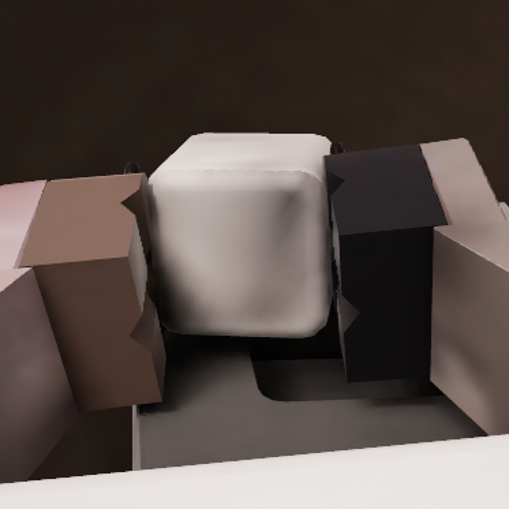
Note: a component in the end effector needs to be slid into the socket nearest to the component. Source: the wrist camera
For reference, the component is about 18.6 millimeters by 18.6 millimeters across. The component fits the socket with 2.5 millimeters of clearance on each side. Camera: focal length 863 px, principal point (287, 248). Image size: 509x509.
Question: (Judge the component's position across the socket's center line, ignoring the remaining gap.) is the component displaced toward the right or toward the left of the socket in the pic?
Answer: toward the left
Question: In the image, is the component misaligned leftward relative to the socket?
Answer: Yes
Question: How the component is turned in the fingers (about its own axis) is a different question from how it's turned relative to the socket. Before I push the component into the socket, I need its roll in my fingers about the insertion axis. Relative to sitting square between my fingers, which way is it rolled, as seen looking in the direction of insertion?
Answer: Clockwise
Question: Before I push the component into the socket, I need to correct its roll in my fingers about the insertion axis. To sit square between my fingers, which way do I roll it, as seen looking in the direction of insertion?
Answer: Counterclockwise
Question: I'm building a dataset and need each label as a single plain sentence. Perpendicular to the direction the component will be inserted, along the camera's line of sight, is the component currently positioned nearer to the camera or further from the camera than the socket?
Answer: It is positioned nearer to the camera.
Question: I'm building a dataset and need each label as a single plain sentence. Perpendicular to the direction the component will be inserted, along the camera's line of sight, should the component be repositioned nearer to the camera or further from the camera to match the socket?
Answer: It should be repositioned further from the camera.
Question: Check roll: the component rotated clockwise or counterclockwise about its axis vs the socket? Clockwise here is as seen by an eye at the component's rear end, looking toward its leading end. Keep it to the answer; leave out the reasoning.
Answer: Clockwise
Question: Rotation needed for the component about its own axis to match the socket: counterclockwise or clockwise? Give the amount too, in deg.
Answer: 17° counterclockwise
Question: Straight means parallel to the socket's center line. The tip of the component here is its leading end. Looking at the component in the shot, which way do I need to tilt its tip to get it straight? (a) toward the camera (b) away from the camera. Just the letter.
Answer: b
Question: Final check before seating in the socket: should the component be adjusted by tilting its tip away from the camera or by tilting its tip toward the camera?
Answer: It should be adjusted by tilting its tip 6° away from the camera.
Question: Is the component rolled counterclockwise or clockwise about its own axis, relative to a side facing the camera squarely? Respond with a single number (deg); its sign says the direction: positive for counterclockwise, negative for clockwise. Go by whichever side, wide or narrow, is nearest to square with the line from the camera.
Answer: -10
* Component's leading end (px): (253, 307)
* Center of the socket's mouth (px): (346, 339)
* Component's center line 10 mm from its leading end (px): (250, 223)
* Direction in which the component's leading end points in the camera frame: [0.02, 0.94, 0.34]
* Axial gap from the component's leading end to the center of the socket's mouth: 0.38 cm
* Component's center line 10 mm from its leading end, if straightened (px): (258, 227)
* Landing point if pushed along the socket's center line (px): (251, 335)
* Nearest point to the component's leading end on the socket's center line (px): (350, 311)
